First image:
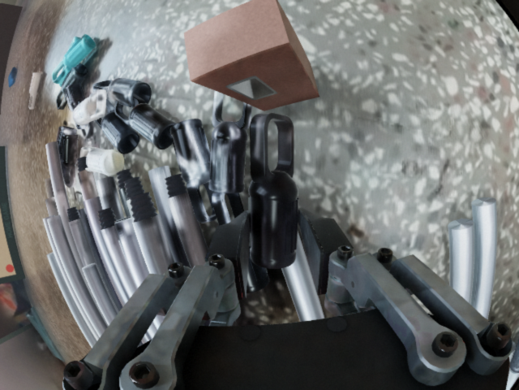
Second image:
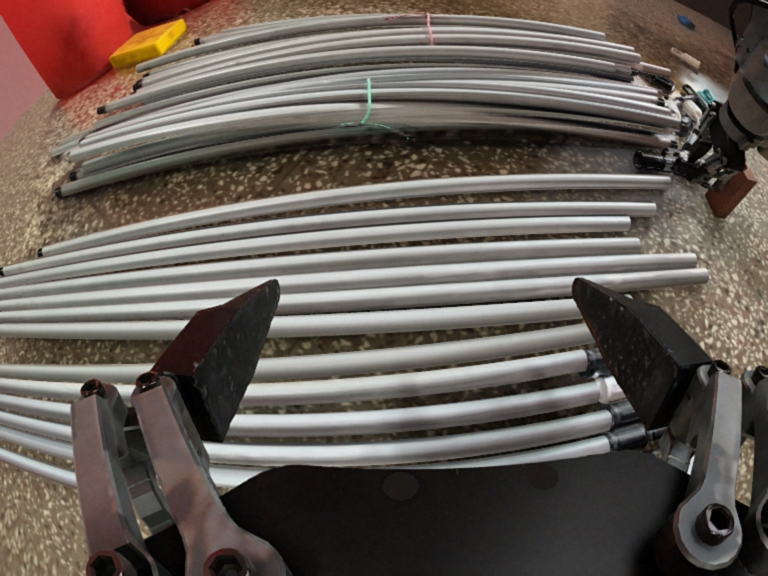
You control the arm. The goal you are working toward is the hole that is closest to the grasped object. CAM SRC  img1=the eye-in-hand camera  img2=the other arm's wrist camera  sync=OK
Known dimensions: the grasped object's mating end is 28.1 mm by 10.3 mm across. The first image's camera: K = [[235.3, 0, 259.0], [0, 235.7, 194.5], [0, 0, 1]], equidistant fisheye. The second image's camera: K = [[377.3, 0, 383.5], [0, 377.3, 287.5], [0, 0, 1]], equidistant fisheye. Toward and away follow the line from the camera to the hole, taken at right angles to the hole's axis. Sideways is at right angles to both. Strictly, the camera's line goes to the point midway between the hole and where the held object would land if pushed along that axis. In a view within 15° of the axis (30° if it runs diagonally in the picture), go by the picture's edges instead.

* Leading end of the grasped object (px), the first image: [273, 114]
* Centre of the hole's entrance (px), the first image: [254, 89]
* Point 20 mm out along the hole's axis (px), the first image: [261, 124]
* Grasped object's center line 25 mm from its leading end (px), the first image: [272, 160]
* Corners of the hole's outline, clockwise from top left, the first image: [229, 87], [254, 78], [274, 92], [253, 99]
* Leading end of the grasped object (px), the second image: [719, 183]
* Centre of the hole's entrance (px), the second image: [725, 180]
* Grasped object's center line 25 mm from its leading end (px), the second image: [707, 177]
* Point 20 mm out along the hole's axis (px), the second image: [717, 177]
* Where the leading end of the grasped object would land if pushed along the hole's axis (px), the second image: [725, 184]
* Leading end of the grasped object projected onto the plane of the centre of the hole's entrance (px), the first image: [267, 88]

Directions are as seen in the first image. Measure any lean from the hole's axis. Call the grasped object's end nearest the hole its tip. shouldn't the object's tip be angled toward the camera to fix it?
no

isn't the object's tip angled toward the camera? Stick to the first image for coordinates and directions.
yes

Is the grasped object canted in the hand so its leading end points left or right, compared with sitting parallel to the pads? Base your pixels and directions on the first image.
Right

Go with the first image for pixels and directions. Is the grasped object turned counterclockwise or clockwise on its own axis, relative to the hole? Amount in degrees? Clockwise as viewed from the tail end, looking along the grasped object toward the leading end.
Counterclockwise, 18 degrees

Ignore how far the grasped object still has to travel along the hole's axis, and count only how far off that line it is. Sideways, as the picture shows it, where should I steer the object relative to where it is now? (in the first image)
Further left

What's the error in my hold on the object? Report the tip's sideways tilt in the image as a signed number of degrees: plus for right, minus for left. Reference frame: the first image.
13°

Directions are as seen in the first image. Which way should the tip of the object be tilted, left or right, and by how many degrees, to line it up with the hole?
Left, 13 degrees

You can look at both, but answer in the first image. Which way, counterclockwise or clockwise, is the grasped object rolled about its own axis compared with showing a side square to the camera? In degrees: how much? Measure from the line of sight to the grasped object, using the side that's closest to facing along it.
Counterclockwise, 35 degrees
